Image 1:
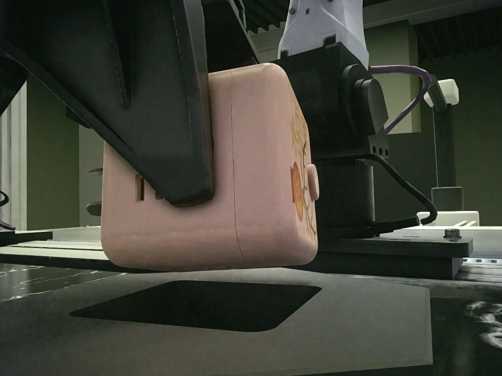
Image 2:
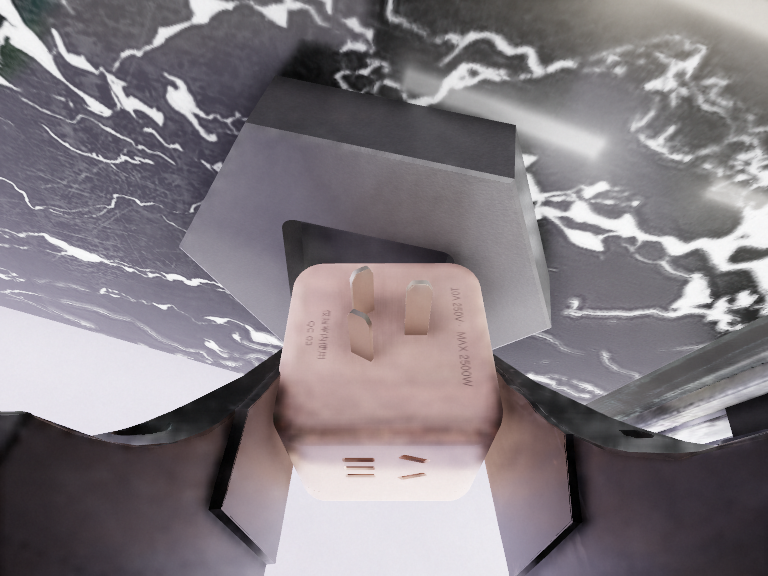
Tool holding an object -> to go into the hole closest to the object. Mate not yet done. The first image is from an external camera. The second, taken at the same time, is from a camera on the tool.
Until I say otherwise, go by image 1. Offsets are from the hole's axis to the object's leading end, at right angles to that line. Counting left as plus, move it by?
4.3 mm
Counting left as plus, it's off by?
-4.3 mm
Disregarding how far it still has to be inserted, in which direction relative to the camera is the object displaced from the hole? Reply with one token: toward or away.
away
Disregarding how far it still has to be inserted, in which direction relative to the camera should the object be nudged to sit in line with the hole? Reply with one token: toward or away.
toward
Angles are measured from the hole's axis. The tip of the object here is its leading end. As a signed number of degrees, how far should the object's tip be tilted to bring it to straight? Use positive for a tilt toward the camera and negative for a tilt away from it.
-11.4°
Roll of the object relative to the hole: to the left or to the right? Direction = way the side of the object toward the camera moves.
Right
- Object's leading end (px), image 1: (221, 265)
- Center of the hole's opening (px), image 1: (208, 299)
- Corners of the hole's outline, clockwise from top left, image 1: (59, 315), (176, 279), (325, 286), (268, 334)
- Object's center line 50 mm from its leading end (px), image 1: (217, 123)
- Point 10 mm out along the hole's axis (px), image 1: (208, 266)
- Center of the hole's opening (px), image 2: (362, 287)
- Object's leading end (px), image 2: (386, 312)
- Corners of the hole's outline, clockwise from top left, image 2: (280, 216), (457, 255), (424, 341), (292, 312)
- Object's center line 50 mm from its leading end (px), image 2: (387, 450)
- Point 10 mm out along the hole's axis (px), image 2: (356, 309)
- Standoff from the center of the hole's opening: 8.6 mm
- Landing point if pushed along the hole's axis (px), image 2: (390, 293)
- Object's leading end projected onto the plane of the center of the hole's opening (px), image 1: (222, 292)
